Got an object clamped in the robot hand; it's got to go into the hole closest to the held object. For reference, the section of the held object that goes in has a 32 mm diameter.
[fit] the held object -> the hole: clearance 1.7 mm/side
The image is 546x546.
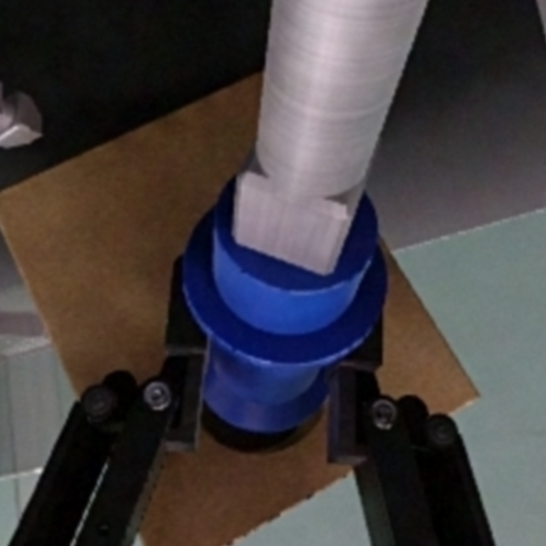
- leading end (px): [263, 361]
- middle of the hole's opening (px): [257, 375]
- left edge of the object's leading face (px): [193, 360]
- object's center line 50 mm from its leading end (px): [289, 252]
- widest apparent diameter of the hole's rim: 152 px
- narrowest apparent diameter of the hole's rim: 148 px
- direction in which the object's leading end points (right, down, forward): [-0.05, 0.51, 0.86]
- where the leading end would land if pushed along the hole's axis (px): [262, 364]

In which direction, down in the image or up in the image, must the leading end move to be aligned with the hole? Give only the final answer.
down

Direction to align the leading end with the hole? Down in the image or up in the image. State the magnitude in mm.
down, 2.6 mm

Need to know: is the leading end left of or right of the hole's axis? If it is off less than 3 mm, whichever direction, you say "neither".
neither

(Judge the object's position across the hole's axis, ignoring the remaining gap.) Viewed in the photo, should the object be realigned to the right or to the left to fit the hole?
Left

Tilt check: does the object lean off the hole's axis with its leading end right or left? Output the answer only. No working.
left

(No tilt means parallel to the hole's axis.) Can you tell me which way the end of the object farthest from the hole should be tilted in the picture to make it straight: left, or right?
Left

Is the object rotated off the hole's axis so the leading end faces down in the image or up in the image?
down
